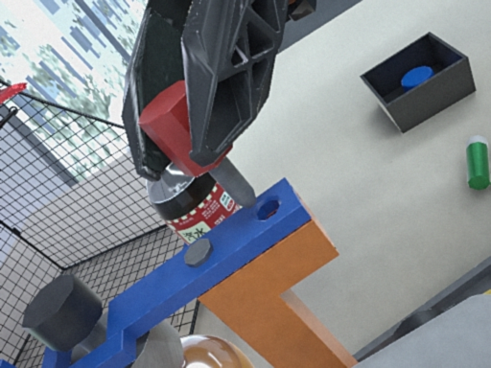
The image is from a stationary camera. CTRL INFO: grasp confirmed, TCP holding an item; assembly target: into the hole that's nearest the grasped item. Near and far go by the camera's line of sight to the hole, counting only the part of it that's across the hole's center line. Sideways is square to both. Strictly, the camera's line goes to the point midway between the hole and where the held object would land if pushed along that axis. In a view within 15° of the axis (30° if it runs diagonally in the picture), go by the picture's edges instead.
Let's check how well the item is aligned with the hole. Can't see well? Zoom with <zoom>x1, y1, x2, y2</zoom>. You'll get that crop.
<zoom>190, 140, 310, 260</zoom>
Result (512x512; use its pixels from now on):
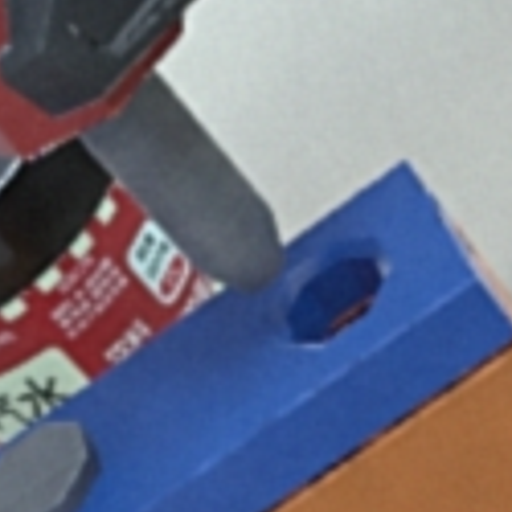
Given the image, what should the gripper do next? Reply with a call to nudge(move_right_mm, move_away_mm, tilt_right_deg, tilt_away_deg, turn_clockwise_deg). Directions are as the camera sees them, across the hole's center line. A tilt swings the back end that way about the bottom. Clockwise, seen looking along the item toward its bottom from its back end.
nudge(2.7, -0.1, 0, -1, 0)
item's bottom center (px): [264, 275]
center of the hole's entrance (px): [327, 291]
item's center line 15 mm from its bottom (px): [142, 132]
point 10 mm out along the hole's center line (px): [251, 201]
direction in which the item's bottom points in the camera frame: [0.56, 0.67, 0.49]
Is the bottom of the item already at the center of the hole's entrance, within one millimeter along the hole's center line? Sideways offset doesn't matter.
no
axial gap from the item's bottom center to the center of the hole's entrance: 0.0046 m
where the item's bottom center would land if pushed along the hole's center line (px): [298, 315]
